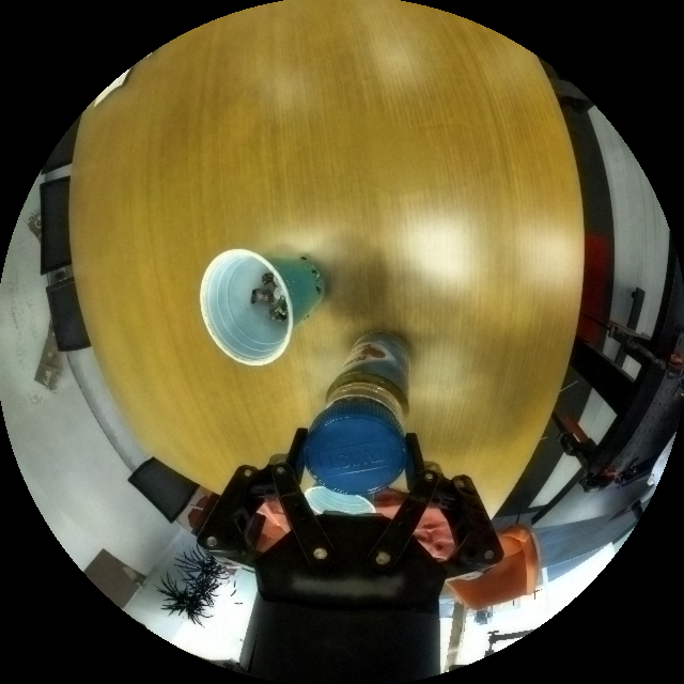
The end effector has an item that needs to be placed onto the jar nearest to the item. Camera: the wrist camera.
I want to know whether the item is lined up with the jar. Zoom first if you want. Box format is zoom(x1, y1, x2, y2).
zoom(300, 360, 460, 520)
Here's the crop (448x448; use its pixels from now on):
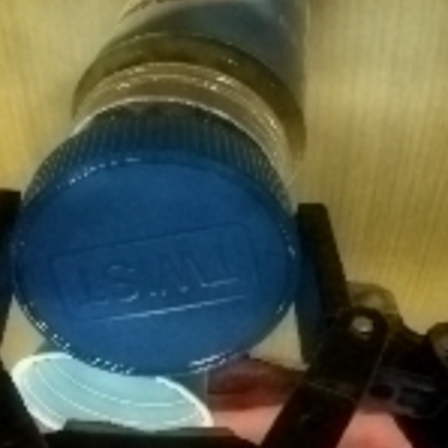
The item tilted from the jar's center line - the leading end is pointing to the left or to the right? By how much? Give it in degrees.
8° left
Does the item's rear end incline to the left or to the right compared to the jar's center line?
Right
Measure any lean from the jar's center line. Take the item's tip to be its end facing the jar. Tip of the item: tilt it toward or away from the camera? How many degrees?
Toward, 16°
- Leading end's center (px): [155, 235]
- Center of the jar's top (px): [169, 186]
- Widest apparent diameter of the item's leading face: 272 px
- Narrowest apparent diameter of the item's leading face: 221 px
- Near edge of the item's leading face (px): [187, 115]
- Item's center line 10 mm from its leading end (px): [154, 257]
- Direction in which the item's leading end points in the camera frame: [0.08, -0.16, 0.98]
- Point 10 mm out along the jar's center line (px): [161, 209]
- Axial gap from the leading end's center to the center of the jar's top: 19.4 mm
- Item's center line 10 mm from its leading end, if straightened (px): [146, 263]
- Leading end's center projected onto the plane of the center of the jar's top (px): [171, 187]
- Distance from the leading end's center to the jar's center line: 0.8 mm
